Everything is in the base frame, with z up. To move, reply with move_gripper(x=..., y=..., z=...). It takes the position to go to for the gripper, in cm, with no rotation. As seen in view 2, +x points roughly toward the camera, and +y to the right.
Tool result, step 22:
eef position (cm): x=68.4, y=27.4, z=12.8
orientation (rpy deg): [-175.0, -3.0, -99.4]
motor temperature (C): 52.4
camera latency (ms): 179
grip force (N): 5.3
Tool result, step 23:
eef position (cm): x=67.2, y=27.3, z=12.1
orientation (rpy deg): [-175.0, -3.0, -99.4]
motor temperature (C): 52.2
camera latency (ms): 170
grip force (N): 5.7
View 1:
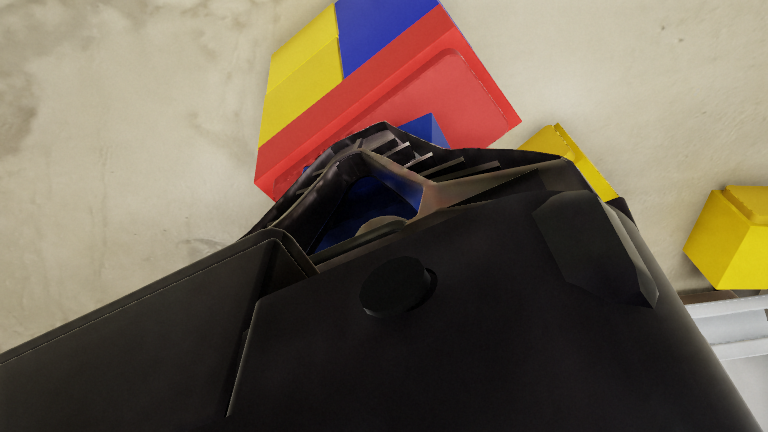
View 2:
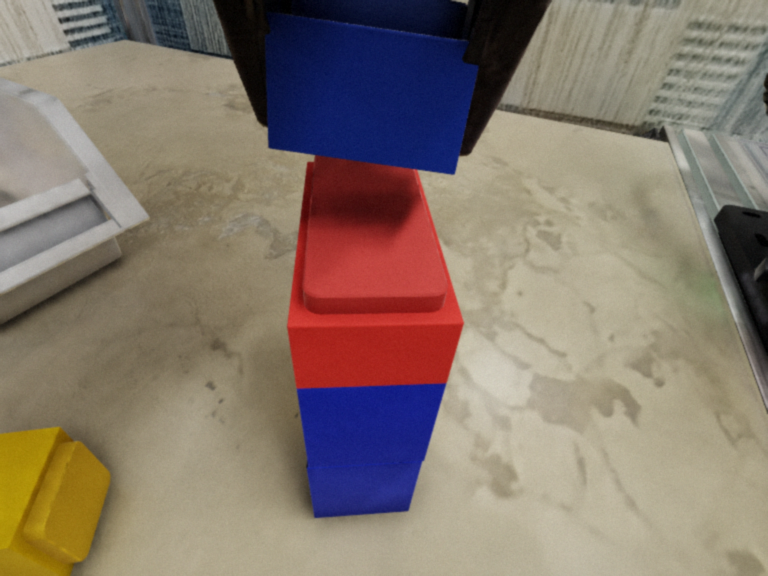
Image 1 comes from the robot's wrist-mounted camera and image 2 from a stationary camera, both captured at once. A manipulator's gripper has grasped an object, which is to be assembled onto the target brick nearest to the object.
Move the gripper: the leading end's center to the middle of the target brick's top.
move_gripper(x=67.2, y=27.3, z=10.5)
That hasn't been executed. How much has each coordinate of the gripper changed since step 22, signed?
x=-1.2, y=-0.1, z=-0.7
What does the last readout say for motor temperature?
52.2 C
